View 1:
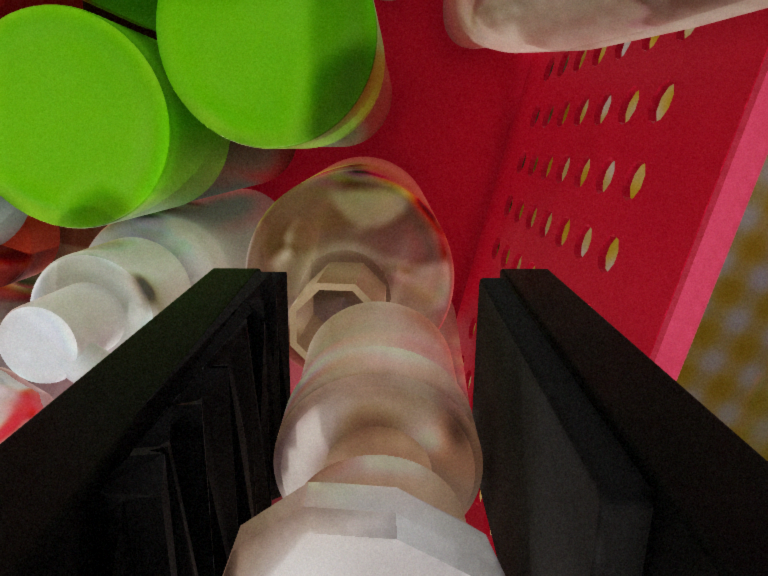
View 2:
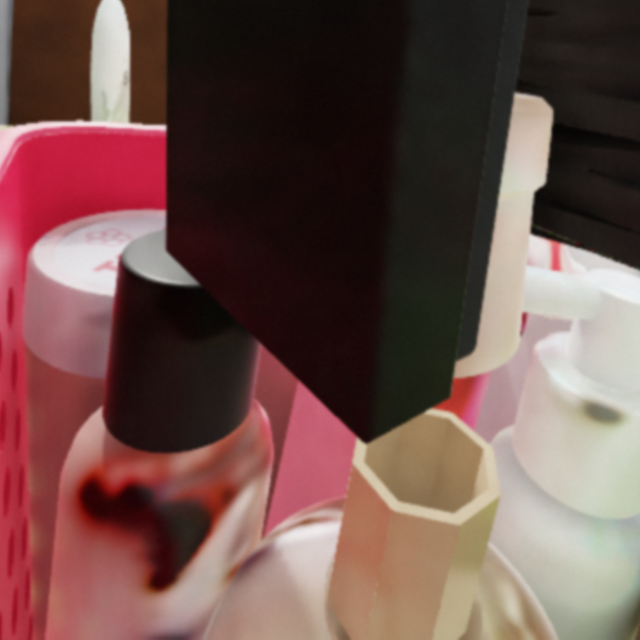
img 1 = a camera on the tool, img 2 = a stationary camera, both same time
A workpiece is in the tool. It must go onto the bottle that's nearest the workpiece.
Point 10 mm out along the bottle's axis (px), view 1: (329, 346)
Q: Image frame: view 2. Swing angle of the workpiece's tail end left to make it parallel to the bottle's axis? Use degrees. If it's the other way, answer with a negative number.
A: -4
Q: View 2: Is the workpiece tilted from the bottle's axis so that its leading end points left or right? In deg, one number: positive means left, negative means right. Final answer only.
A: -4
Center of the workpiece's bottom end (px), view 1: (379, 371)
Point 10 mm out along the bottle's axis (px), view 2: (440, 387)
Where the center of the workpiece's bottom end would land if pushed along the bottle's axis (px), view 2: (373, 493)
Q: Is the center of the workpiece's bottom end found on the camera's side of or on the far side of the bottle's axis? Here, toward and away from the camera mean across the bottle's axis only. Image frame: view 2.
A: Camera's side
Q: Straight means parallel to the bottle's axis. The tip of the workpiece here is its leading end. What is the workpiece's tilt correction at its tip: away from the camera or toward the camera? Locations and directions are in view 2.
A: The tip needs 2° away from the camera.
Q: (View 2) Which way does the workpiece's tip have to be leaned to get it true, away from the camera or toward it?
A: Away
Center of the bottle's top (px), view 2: (425, 454)
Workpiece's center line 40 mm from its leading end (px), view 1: (365, 565)
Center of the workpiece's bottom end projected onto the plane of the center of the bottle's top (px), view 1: (384, 326)
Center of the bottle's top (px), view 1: (335, 329)
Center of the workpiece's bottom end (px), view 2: (409, 313)
